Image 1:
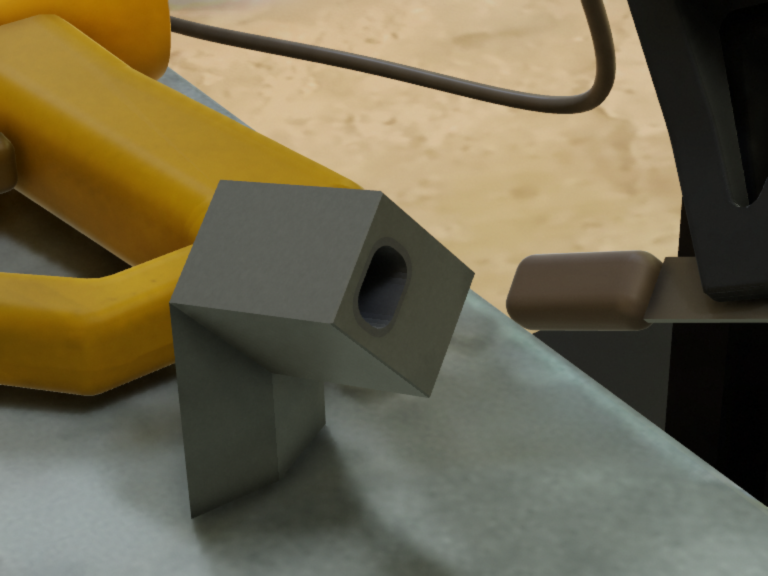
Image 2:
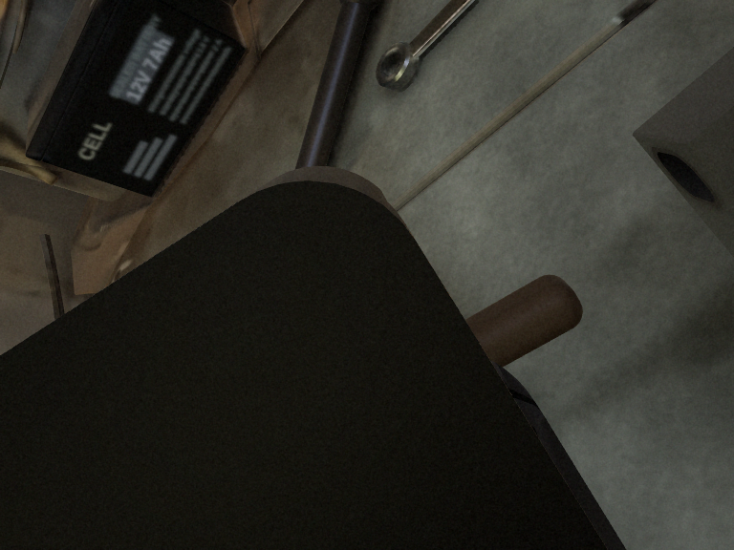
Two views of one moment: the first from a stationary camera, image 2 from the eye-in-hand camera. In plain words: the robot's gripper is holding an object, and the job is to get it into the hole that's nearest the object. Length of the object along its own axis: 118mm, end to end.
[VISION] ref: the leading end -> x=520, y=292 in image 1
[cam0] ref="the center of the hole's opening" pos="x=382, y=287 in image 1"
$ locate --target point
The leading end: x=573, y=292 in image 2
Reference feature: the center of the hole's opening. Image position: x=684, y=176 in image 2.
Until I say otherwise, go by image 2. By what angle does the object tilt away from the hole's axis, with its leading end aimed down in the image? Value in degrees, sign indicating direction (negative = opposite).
10
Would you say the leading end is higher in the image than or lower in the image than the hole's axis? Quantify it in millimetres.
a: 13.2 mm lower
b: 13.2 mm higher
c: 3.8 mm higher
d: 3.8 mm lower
d
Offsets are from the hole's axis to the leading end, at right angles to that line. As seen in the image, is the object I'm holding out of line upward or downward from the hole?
downward
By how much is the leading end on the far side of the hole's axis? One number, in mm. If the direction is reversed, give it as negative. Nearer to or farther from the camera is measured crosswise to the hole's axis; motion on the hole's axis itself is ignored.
-2.0
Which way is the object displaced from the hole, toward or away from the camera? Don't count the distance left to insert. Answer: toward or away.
toward
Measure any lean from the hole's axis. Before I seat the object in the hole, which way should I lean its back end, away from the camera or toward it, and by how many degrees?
Away from the camera, by 5 degrees.
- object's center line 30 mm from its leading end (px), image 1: x=641, y=290
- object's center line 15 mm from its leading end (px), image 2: x=506, y=329
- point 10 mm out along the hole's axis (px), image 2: x=642, y=211
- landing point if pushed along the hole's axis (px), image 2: x=701, y=189
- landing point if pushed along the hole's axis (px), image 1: x=396, y=278
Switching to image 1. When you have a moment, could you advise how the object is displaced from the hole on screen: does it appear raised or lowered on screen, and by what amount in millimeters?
Raised, 1.9 mm
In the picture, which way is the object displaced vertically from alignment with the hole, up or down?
Up
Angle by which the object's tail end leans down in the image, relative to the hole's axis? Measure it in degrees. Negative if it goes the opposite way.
-5
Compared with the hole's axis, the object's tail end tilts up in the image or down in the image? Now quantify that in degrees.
up, 5°
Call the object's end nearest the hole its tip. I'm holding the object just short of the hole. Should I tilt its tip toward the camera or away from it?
Toward the camera.
